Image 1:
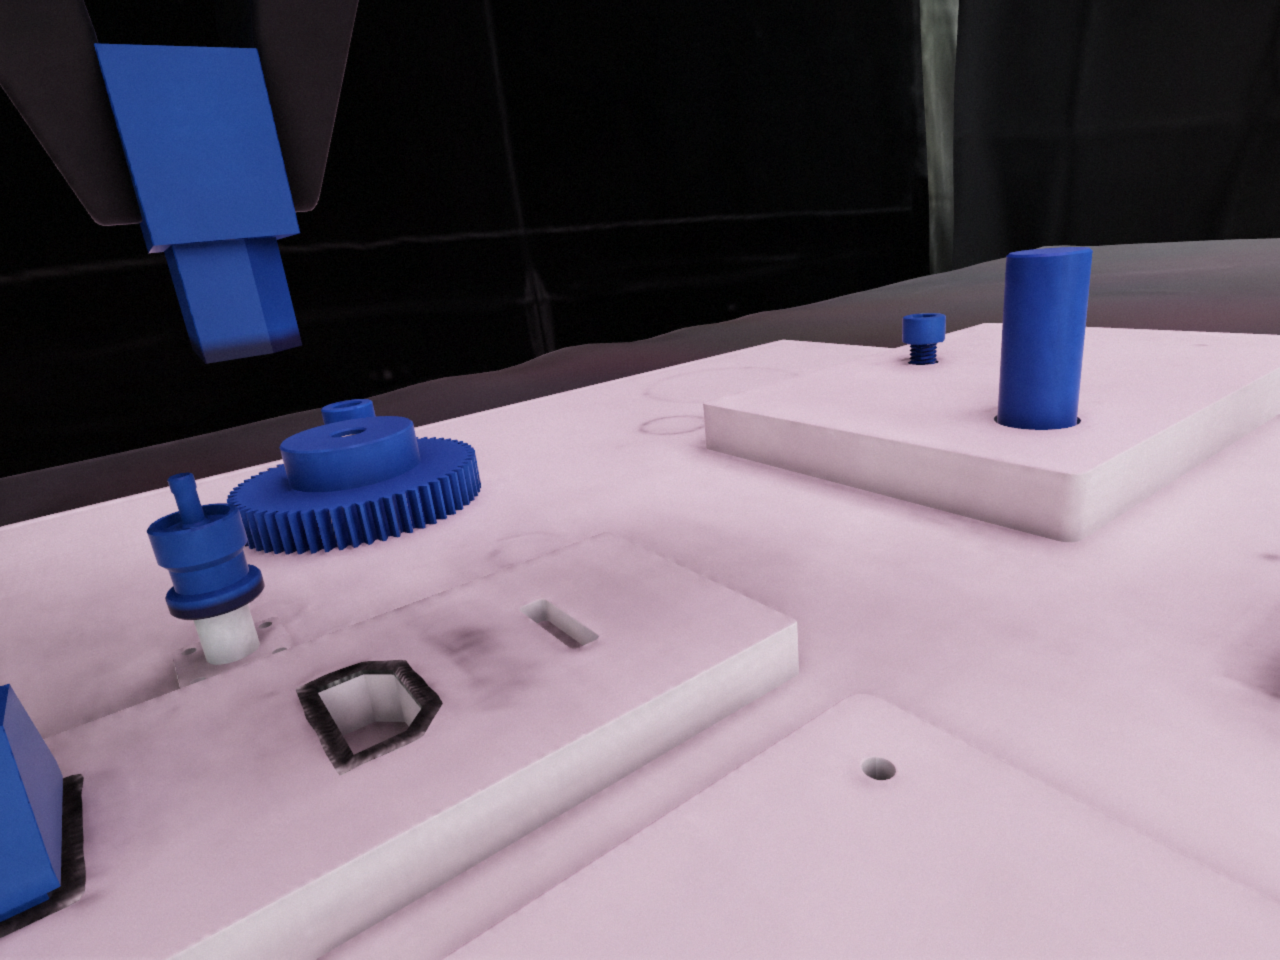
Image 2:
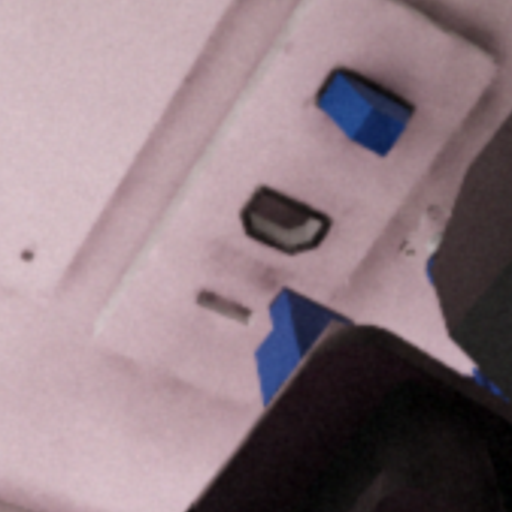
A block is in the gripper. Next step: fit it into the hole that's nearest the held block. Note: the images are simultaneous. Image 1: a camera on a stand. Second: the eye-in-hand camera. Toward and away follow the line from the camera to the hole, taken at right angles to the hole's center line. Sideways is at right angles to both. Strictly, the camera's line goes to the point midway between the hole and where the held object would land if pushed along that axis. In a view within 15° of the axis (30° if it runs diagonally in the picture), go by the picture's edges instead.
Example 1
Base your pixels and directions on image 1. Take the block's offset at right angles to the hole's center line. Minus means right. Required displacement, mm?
-3.1 mm
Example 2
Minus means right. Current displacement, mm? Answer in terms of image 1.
3.1 mm
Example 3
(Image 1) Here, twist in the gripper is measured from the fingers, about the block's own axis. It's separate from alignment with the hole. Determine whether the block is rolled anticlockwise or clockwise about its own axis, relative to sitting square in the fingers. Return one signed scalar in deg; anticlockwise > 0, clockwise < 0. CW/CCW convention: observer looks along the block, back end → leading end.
-1
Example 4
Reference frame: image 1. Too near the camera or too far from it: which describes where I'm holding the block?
Too near the camera.
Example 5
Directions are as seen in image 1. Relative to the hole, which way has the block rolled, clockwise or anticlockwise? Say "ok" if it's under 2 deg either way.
Clockwise
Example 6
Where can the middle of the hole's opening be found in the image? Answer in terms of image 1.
(370,703)
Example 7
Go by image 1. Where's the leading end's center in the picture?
(246,348)
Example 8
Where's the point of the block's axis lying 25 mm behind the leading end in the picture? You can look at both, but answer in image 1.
(174,77)
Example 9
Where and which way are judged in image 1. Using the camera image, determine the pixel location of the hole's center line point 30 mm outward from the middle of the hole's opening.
(315,487)
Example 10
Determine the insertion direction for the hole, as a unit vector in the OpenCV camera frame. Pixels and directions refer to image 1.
[0.10, 0.94, 0.32]
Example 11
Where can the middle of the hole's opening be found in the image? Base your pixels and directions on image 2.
(283,223)
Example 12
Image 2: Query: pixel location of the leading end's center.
(307,319)
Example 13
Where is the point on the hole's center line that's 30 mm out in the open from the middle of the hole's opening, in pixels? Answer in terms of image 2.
(301,291)
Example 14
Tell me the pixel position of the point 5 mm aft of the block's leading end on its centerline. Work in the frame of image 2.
(311,334)
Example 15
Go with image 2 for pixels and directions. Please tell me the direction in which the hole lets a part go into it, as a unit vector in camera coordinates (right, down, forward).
[-0.14, -0.38, 0.91]
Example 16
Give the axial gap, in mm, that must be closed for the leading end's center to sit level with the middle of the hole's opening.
47.3 mm
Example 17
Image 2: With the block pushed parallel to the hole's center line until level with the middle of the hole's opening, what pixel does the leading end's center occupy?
(277,204)
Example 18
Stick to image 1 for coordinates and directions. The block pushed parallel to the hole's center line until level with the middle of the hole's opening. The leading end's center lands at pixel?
(350,731)
